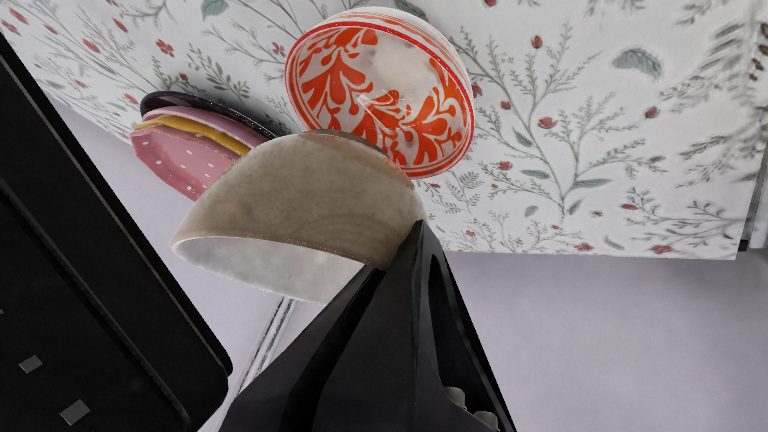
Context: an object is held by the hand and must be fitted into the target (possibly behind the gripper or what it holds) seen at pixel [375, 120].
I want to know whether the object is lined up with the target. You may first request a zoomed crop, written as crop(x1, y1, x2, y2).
crop(180, 0, 560, 380)
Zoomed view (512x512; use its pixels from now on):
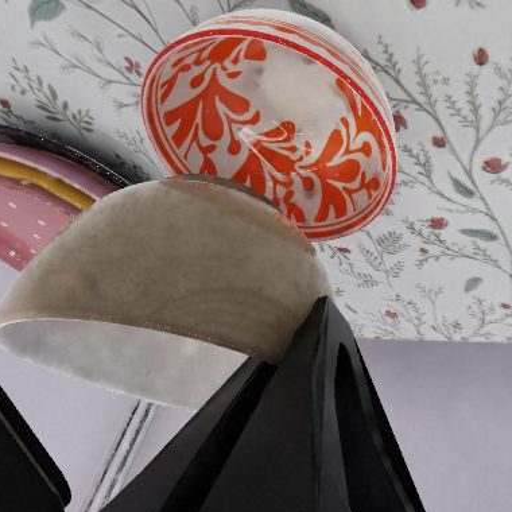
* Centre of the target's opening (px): (263, 162)
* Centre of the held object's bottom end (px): (218, 223)
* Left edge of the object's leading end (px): (143, 199)
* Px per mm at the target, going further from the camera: 1.5
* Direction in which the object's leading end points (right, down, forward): [0.16, -0.90, 0.41]
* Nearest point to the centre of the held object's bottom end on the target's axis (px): (234, 227)
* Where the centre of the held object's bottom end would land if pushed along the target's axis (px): (249, 158)
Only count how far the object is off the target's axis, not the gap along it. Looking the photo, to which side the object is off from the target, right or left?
Left
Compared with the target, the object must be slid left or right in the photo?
Right
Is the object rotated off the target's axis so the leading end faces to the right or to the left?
Left
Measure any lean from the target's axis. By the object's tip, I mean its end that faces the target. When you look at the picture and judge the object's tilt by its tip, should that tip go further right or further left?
The tip should go further right.
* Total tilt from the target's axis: 9°
